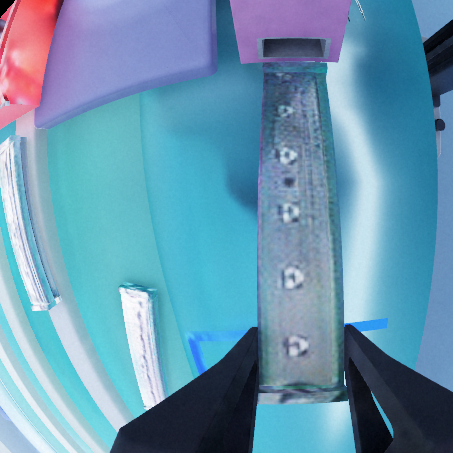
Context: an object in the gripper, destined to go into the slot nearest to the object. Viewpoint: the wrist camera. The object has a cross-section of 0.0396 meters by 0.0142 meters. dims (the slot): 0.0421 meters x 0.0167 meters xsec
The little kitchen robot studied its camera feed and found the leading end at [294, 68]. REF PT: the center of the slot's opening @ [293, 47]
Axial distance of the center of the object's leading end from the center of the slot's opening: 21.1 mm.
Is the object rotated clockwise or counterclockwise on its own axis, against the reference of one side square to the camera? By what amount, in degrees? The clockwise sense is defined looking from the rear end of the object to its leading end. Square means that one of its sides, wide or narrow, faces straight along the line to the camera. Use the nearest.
clockwise, 3°
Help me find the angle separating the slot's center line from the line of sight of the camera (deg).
35°
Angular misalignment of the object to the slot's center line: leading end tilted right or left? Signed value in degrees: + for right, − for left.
1
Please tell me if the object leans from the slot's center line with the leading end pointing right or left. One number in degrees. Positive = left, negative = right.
-1
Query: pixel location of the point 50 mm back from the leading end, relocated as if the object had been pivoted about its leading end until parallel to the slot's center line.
[298, 127]
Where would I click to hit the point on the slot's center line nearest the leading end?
[295, 65]
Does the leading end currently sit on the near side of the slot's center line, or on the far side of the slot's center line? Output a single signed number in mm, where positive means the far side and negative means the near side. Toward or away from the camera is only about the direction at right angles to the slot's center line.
2.8
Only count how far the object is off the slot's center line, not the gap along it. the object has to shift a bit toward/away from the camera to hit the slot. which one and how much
toward, 2.8 mm
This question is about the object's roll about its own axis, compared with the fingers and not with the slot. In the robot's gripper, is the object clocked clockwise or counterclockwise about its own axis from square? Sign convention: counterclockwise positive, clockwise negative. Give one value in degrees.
-1
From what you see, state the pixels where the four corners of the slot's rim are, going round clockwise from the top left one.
[261, 39], [326, 39], [323, 57], [263, 57]
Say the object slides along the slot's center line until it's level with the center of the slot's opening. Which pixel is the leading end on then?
[293, 50]
